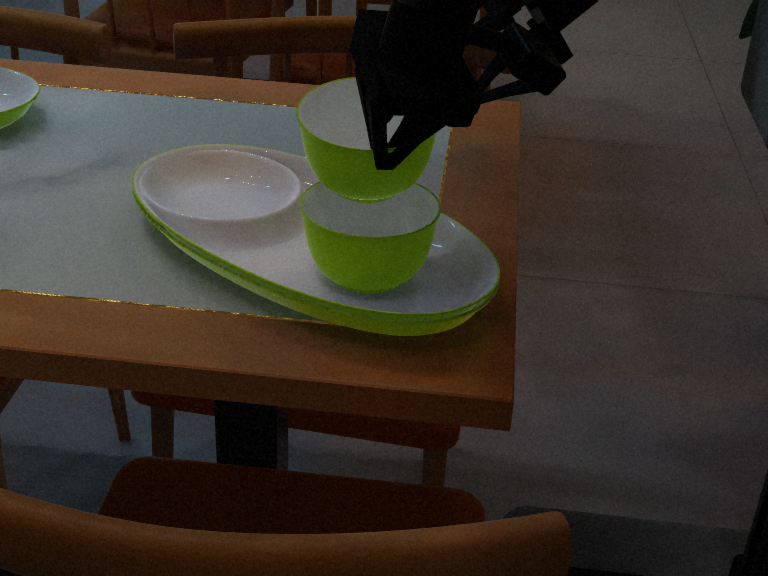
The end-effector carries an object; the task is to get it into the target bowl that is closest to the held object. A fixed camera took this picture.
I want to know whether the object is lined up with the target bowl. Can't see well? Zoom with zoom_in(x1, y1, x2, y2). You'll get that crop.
zoom_in(240, 0, 530, 290)
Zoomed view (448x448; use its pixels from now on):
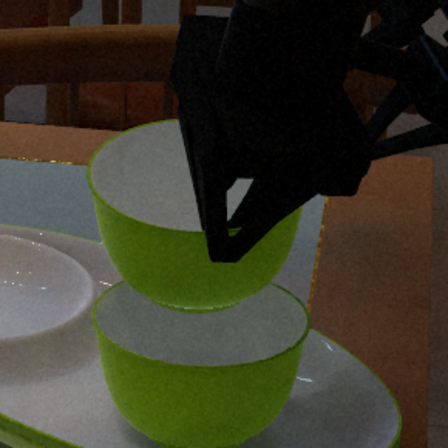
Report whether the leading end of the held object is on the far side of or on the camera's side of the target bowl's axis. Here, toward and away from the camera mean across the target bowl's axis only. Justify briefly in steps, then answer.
Lower end at [195, 281], target bowl at [201, 315]
Gap along the axis ≈ 5.3 mm
Pushed straight in, it lands at [195, 290]
Its miss has a component of 24.7 px away from the camera
Scale that way ≈ 0.84 px/mm
Offset = 24.7 / 0.84 = 29.4 mm
So: Far side
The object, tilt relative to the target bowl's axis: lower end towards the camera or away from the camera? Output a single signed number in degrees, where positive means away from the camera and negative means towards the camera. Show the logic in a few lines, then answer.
If it were straight, the object would be seen about 65° from end-on
It's seen about 56° from end-on
Its rear end leans 65 - 56 = 9° towards the camera, so its lower end points away from the camera
So: 9
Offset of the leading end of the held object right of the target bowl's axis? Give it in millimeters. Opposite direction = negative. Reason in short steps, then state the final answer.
Lower end at [195, 281], target bowl at [201, 315]
Gap along the axis ≈ 5.3 mm
Pushed straight in, it lands at [195, 290]
Its miss has a component of 7.2 px left
Scale that way ≈ 1.9 px/mm
Offset = 7.2 / 1.9 = 3.8 mm
So: -3.8
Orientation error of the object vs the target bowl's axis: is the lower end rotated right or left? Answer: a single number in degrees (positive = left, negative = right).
0
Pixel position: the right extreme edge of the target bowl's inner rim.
[307, 319]
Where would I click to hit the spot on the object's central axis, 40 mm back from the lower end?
[197, 216]
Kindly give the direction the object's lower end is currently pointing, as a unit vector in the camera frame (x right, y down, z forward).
[-0.04, 0.77, 0.63]
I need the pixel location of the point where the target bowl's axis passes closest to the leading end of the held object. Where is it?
[201, 305]
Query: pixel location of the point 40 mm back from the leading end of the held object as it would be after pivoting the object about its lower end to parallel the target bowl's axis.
[198, 211]
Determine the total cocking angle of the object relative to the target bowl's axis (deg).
8 degrees
